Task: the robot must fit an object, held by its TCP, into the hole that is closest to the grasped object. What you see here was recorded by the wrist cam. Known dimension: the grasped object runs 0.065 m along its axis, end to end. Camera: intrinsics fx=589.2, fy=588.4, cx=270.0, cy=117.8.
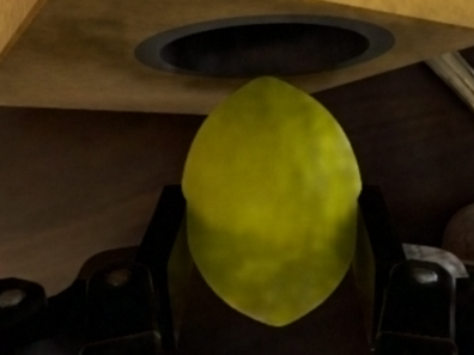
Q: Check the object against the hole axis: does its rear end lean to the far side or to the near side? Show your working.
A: If it were straight, the object would be seen about 78° from end-on
It's seen about 86° from end-on
Its rear end leans 86 - 78 = 8° to the far side, so its leading end points to the near side
Final answer: far side

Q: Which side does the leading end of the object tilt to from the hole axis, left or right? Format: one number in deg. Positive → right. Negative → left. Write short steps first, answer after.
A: Leading end at [265, 76]
50 mm back along its center line: [274, 268]
If it were straight, that would be at [274, 273]
The difference has a component of 0.3 px left
At about 3.94 px/mm, that's 0.3 / 3.94 = 0.1 mm
Its rear end leans asin(0.1 / 50) = 0° that way
Final answer: 0

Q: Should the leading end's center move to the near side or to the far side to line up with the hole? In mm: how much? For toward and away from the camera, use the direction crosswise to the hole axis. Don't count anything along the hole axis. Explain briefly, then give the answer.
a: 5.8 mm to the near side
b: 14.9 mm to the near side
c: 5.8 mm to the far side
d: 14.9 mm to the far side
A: Leading end at [265, 76], hole at [264, 53]
Gap along the axis ≈ 2.3 mm
Pushed straight in, it lands at [265, 67]
Its miss has a component of 14.2 px to the far side
Scale that way ≈ 0.95 px/mm
Offset = 14.2 / 0.95 = 14.9 mm
Final answer: b

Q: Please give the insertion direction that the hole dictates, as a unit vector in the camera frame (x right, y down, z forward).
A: [-0.05, -0.99, 0.14]

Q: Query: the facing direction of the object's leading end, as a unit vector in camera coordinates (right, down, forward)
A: [-0.05, -1.00, 0.00]

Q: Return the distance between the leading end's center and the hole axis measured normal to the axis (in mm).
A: 15.0
